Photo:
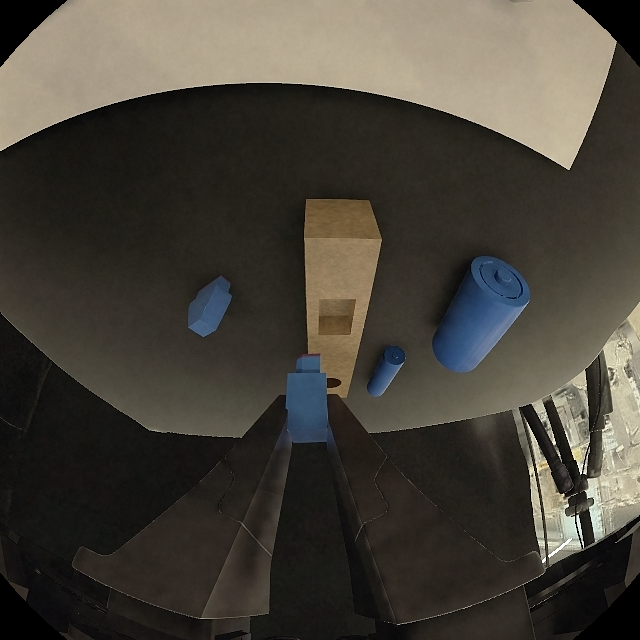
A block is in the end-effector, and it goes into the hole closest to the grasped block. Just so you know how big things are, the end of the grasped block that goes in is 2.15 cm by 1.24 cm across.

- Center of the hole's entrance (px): (335, 318)
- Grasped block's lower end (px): (309, 364)
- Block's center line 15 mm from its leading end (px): (309, 403)
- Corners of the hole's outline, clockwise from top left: (318, 299), (356, 299), (350, 335), (318, 335)
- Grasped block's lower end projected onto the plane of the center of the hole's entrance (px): (310, 323)

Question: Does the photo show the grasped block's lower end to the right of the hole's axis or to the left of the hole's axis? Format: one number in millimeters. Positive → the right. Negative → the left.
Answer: -10.4

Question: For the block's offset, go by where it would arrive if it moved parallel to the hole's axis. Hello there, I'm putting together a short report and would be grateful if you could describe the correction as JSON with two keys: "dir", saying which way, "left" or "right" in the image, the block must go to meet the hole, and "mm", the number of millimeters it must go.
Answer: {"dir": "right", "mm": 10.4}

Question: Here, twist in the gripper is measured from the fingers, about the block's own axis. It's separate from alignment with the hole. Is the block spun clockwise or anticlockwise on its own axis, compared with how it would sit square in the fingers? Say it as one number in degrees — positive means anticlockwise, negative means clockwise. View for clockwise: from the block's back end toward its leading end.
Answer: 2

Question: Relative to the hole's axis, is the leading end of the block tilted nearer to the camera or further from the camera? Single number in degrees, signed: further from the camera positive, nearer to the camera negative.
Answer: -3

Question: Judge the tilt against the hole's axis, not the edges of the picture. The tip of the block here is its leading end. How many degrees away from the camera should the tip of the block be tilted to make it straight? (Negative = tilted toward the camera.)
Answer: 3°

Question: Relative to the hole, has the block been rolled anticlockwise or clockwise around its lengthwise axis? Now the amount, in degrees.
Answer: 3° anticlockwise

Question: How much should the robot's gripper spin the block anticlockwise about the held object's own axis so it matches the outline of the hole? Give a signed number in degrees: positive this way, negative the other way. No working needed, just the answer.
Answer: -3

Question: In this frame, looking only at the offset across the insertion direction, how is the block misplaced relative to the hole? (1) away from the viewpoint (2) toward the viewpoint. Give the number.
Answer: 1

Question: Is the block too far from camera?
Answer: Yes
